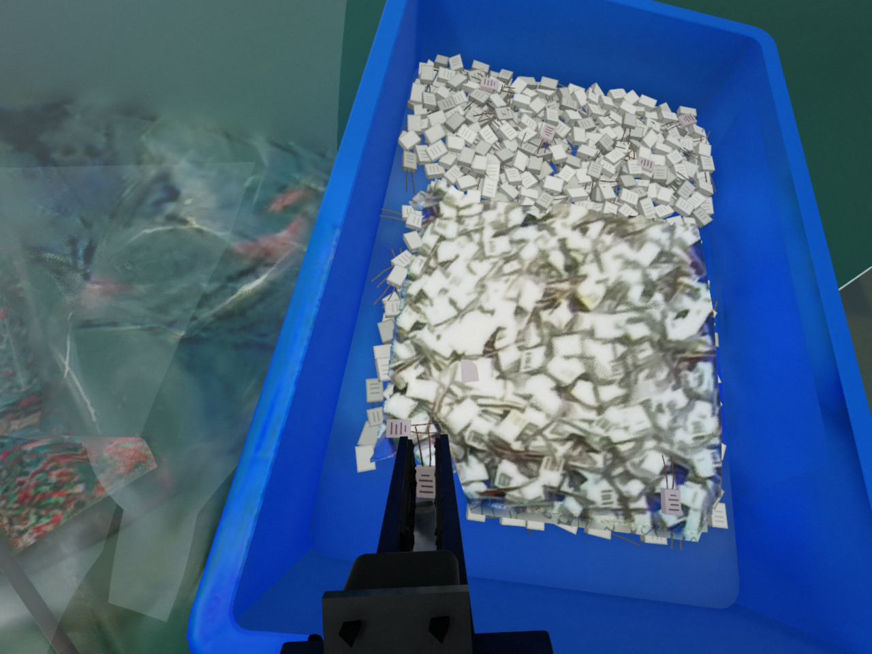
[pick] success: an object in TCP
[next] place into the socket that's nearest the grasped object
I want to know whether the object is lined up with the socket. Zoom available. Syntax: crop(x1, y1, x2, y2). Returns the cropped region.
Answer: crop(370, 410, 500, 540)
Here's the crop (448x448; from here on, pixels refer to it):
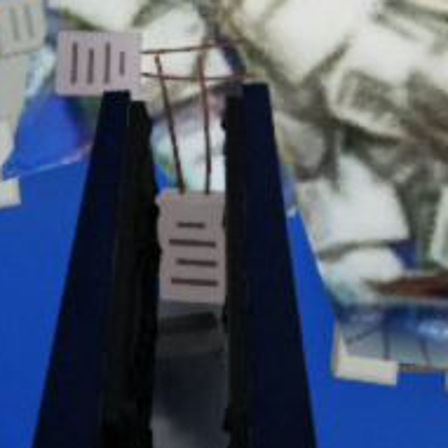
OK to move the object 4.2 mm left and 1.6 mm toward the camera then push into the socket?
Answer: Not yet. Swing the object's back end 10 degrees away from the camera, pivoting on its leading end. Turn it 23 degrees counterclockwise, as seen from its back end. Then make that move, and guide it straight in.
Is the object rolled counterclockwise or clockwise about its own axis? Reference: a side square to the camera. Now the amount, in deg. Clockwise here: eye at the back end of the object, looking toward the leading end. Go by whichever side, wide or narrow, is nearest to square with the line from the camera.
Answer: Clockwise, 17 degrees
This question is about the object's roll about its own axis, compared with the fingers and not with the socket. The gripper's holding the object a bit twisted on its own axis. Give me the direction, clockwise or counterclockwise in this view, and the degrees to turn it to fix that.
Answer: Counterclockwise, 13°
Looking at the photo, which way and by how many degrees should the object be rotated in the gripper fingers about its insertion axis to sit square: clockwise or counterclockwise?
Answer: counterclockwise, 13°
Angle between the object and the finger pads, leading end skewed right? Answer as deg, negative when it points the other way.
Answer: 0
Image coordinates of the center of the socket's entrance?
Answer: (171, 325)
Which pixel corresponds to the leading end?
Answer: (200, 295)
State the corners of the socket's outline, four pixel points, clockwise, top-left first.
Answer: (123, 322), (213, 311), (220, 328), (127, 340)
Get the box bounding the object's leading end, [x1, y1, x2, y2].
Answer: [159, 284, 240, 306]
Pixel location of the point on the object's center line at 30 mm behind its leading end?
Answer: (187, 87)
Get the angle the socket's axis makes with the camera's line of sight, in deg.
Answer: 71 degrees
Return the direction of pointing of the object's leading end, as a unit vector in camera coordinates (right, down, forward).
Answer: [0.06, 1.00, 0.07]
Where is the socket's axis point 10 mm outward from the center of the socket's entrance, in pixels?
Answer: (166, 250)
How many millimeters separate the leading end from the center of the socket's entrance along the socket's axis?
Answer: 3.1 mm
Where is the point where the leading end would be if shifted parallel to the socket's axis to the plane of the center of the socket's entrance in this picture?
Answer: (201, 318)
